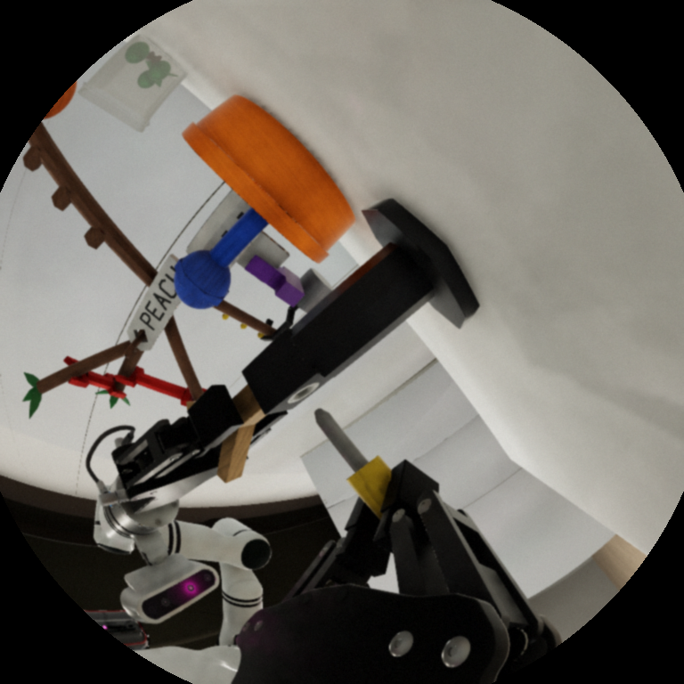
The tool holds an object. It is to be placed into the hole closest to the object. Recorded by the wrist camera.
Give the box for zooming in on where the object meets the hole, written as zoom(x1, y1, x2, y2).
zoom(260, 360, 390, 490)
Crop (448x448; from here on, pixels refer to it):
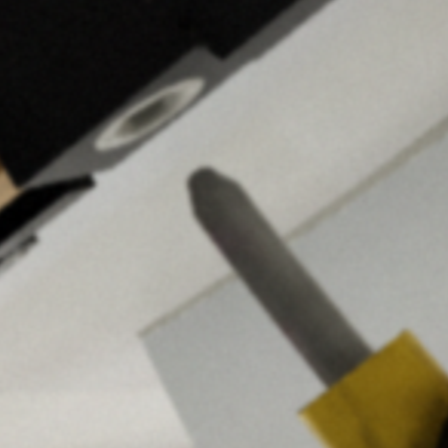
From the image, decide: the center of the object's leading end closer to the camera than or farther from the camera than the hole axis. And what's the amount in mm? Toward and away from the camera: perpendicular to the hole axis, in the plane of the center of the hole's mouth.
farther, 4.4 mm
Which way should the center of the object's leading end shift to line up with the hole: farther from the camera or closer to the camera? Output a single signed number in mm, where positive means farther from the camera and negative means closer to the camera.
-4.4
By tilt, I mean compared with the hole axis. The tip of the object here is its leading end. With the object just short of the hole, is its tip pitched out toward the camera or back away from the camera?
Back away from the camera
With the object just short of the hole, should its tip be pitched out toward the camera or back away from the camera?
Out toward the camera
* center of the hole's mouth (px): (150, 114)
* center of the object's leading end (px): (196, 173)
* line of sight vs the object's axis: 74°
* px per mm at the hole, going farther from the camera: 2.0
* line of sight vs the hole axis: 77°
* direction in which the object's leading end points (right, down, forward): [-0.61, -0.68, 0.42]
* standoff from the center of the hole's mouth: 7.6 mm
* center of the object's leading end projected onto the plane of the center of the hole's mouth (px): (160, 118)
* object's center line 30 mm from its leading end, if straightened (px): (346, 391)
